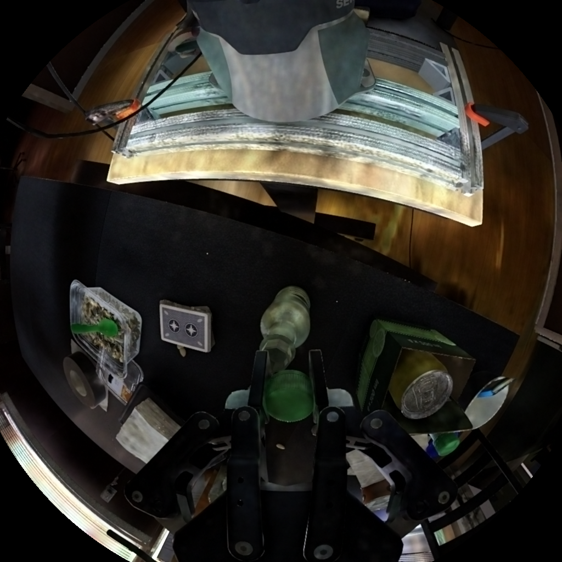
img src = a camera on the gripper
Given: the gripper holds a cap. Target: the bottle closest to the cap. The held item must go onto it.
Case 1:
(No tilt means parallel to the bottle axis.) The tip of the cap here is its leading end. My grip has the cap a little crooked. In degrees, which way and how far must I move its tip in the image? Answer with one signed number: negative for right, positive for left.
-4.1°
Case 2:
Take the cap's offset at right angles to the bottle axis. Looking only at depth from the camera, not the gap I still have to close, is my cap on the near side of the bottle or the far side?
It's on the far side.
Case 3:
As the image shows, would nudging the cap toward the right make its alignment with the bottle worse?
Yes
